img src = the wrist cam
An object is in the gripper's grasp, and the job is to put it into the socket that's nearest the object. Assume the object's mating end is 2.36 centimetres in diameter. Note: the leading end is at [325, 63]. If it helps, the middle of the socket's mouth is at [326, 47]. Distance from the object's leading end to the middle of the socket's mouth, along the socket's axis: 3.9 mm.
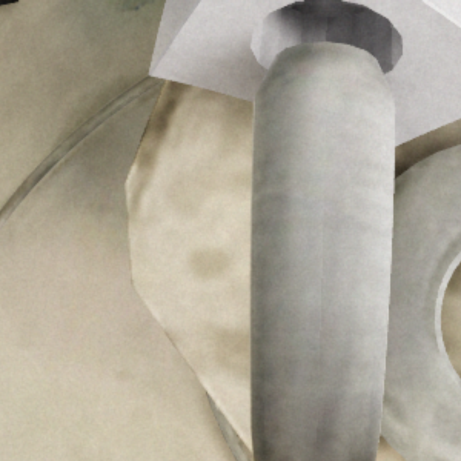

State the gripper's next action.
Tilt the object's back end 15° to the near side, pivoting on its leading end. Then slide it straight in.
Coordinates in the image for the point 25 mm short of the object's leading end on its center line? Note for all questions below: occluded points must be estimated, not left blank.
[322, 191]
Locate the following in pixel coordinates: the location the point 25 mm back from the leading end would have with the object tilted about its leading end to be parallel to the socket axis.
[320, 180]
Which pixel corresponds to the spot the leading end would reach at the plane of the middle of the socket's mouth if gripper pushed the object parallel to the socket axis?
[325, 48]
